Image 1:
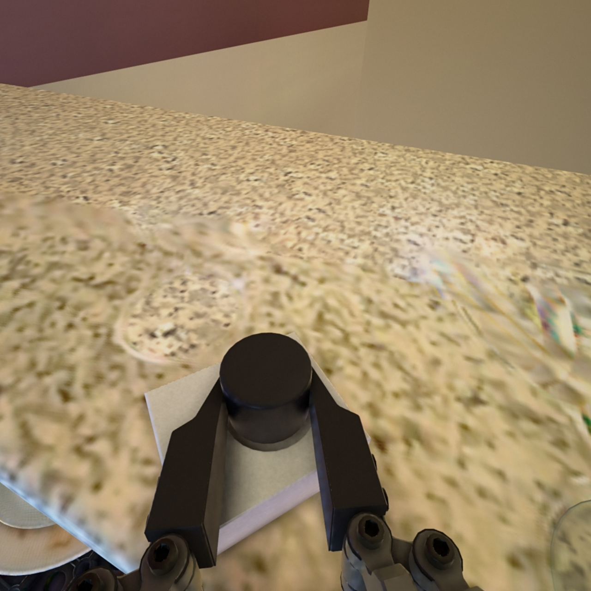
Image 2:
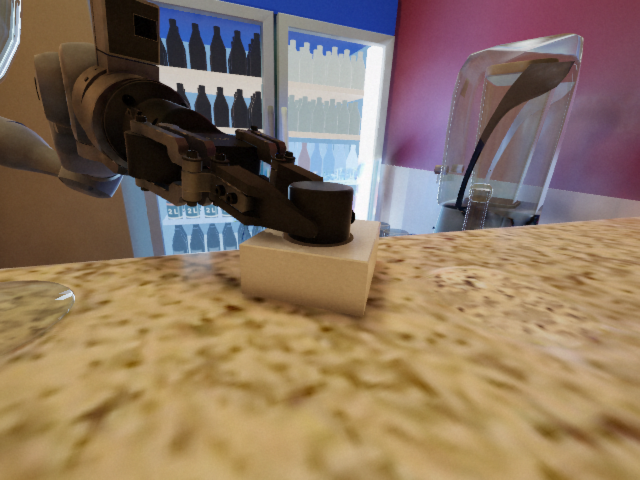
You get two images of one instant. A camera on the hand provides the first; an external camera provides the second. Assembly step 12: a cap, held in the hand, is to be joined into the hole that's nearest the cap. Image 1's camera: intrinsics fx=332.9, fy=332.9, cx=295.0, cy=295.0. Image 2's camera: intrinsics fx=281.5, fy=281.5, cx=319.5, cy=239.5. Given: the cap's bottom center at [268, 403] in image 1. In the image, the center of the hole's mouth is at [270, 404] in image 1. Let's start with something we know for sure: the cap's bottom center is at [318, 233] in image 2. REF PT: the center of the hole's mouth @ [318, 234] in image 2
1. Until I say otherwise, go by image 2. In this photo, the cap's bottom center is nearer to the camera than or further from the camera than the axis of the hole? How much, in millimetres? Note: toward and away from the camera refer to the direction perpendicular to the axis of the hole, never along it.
0 mm
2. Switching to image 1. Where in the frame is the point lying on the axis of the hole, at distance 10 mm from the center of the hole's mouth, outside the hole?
[268, 389]
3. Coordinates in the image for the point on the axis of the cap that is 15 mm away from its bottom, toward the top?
[266, 380]
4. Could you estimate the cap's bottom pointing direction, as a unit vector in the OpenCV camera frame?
[-0.01, 0.75, 0.66]
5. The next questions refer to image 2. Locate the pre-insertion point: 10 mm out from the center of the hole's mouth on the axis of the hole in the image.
[318, 215]
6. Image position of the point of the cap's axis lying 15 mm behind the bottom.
[320, 204]
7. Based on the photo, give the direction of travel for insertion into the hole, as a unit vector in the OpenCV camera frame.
[-0.04, 0.95, 0.32]
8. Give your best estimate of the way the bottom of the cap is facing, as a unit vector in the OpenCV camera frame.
[-0.05, 0.94, 0.33]
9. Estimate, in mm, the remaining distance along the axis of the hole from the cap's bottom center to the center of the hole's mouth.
1 mm
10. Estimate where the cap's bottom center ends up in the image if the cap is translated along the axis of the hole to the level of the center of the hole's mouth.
[318, 234]
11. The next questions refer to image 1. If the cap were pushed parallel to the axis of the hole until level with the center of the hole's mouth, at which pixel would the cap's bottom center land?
[268, 404]
